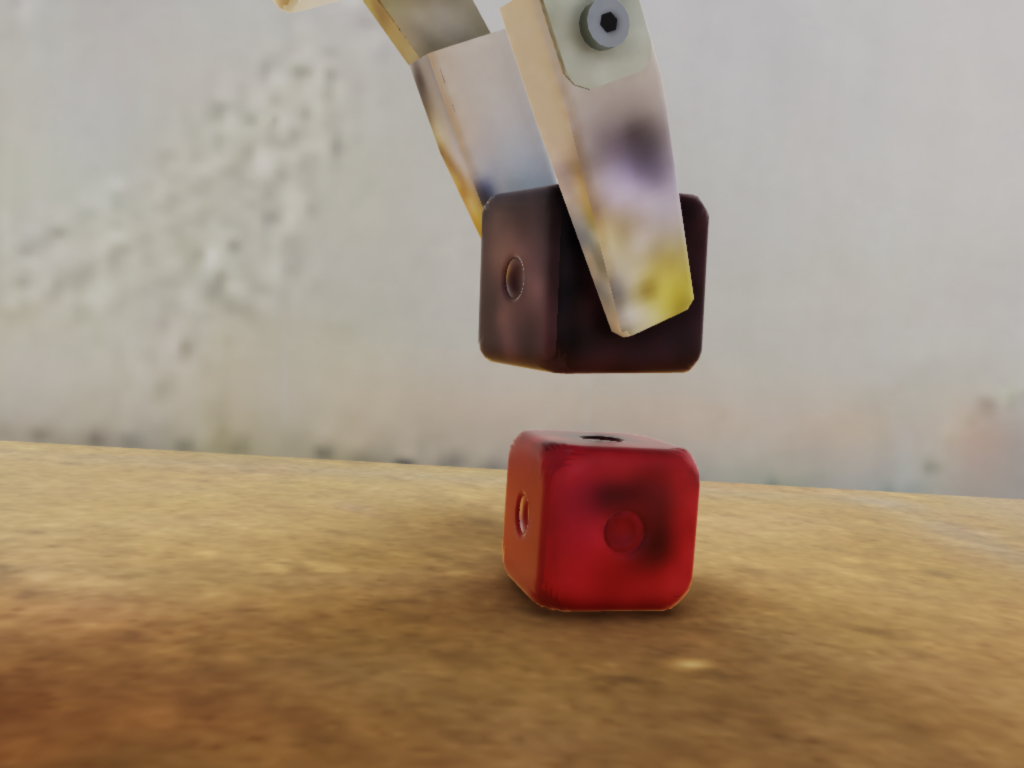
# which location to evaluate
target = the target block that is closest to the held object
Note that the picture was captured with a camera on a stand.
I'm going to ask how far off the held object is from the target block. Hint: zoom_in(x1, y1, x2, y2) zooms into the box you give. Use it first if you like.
zoom_in(330, 150, 760, 580)
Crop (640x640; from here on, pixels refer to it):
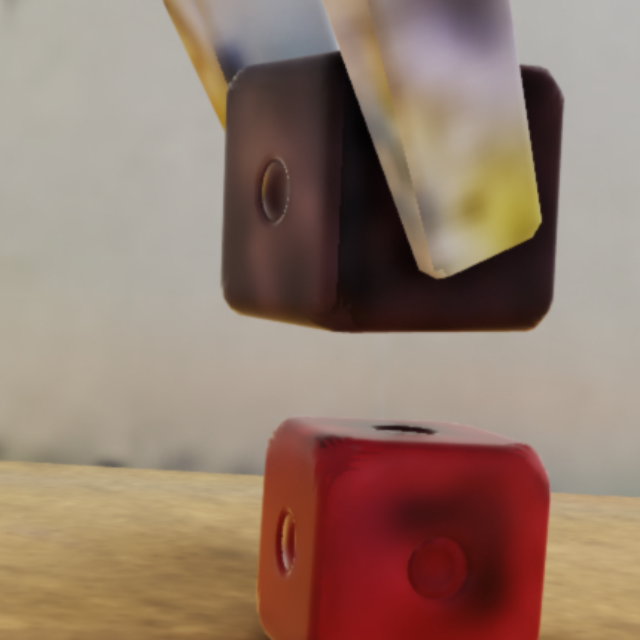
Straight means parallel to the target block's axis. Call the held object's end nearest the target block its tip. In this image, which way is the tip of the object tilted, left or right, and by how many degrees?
Right, 2 degrees
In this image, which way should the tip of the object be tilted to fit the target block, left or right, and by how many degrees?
Left, 2 degrees
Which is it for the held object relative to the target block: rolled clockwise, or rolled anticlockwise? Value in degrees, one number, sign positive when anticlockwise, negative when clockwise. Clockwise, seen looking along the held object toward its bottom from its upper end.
12
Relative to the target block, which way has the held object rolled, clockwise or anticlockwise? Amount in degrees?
anticlockwise, 12 deg
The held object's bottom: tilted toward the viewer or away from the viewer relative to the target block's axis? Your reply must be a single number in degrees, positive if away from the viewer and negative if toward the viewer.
2
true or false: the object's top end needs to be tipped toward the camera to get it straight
false
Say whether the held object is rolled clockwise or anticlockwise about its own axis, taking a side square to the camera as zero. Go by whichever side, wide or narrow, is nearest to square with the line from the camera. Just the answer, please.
anticlockwise
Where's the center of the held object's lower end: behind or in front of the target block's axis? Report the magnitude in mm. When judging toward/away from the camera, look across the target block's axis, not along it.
in front, 2.8 mm
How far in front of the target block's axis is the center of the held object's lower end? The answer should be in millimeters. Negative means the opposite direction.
2.8
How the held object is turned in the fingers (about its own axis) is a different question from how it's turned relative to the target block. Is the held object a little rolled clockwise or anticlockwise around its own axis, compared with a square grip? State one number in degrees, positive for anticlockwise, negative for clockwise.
3
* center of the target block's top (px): [404, 429]
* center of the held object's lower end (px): [380, 323]
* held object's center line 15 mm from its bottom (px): [384, 216]
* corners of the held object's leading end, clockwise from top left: [216, 313], [417, 313], [556, 333], [333, 335]
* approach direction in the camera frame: [-0.07, 1.00, 0.06]
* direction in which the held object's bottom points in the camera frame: [-0.03, 1.00, 0.09]
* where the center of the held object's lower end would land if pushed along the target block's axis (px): [372, 429]
